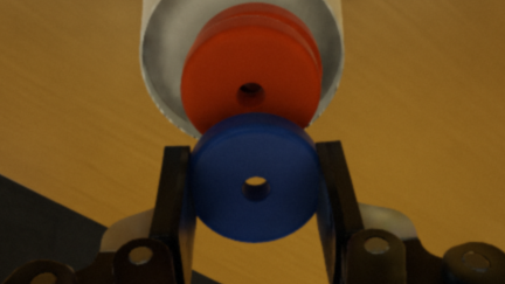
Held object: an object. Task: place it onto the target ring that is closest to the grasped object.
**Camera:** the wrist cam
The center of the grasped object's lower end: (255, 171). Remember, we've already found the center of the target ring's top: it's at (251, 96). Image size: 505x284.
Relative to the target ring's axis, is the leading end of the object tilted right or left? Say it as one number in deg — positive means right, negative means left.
0
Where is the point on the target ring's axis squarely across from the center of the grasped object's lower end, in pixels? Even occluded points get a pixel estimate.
(251, 104)
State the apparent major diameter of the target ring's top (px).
140
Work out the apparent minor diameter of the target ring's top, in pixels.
124
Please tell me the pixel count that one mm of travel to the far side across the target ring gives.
3.4
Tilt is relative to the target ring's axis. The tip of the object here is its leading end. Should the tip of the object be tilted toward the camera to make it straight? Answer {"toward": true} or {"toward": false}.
{"toward": true}
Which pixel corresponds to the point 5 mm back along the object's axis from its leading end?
(255, 180)
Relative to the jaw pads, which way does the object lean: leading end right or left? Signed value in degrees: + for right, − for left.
0
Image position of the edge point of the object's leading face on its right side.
(321, 167)
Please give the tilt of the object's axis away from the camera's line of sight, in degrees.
30
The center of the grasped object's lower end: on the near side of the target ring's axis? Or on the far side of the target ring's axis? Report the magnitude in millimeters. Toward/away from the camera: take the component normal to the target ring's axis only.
21.5 mm to the far side
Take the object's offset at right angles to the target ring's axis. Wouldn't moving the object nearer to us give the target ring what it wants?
Yes
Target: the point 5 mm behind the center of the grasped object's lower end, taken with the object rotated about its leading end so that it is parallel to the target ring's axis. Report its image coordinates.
(255, 181)
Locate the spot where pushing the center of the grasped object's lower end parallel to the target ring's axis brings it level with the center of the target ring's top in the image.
(254, 162)
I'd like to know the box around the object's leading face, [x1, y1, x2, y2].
[188, 110, 321, 225]
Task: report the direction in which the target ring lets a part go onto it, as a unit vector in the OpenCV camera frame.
[-0.03, -0.61, 0.79]
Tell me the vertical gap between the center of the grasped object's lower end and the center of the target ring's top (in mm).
4.2
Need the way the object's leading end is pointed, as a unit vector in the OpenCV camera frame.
[-0.03, -0.53, 0.85]
